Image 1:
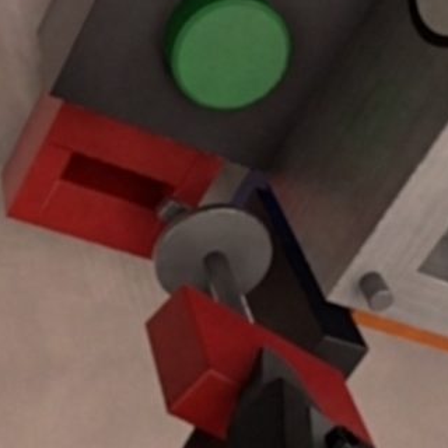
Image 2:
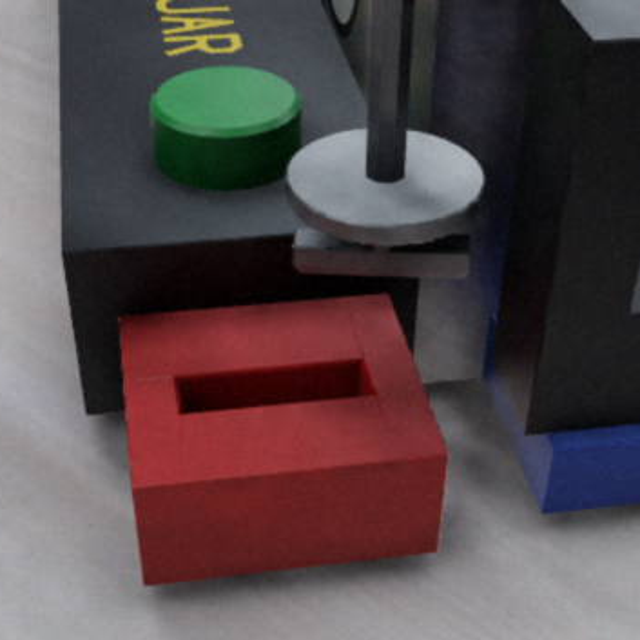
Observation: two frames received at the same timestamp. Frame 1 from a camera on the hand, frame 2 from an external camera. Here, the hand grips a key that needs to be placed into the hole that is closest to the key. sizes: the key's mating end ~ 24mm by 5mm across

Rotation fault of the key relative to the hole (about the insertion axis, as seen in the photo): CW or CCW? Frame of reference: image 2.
CW
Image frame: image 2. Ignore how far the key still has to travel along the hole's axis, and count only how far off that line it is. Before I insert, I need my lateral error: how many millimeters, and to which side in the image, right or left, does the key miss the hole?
14.5 mm, right
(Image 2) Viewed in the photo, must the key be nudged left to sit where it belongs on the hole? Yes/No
Yes
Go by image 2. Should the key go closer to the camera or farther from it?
Closer
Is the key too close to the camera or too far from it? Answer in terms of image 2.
Too far
